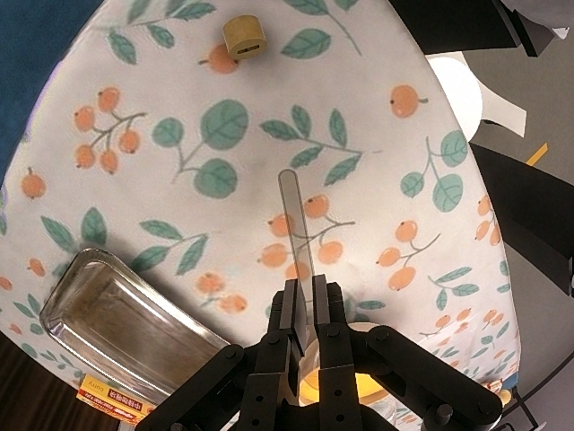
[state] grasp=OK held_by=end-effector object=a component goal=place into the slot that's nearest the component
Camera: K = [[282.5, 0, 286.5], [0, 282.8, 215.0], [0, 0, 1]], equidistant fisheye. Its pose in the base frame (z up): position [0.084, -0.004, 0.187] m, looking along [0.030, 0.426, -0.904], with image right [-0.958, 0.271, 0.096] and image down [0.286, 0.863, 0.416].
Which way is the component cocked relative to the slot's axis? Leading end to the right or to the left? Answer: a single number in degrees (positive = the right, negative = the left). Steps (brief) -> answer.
Leading end at [285, 168]
50 mm back along its center line: [302, 260]
If it were straight, that would be at [311, 255]
The difference has a component of 9.4 px to the left
At about 1.83 px/mm, that's 9.4 / 1.83 = 5.1 mm
Its rear end leans asin(5.1 / 50) = 6° that way, so its leading end points to the right
=> 6
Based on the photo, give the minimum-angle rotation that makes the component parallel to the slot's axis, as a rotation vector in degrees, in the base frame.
[-7, -2, 6]
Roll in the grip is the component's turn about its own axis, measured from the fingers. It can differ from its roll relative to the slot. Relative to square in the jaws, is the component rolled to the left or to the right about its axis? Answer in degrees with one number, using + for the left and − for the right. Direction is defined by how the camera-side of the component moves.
-15
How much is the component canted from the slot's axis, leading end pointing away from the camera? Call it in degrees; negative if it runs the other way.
7
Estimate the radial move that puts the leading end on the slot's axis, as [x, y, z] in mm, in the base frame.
[0.4, -2.3, 6.2]
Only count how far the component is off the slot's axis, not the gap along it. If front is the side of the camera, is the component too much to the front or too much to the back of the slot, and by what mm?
Too much to the back, 6.6 mm.
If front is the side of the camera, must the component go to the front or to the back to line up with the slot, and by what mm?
To the front, 6.6 mm.
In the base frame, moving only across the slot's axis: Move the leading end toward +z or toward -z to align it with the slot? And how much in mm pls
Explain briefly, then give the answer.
Move to the right ≈ -0.4 mm, along [-1.00, 0.00, 0.01]
Move further from the camera ≈ -6.6 mm, along [-0.01, 0.35, -0.94]
z: -0.4 × 0.01 + -6.6 × -0.94 = 6.2 mm
=> +z, 6.2 mm
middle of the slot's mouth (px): [248, 49]
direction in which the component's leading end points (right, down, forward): [-0.18, -0.98, 0.04]
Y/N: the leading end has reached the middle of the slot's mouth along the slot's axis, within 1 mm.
no
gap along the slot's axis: 72.2 mm
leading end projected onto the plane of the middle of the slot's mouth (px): [250, 54]
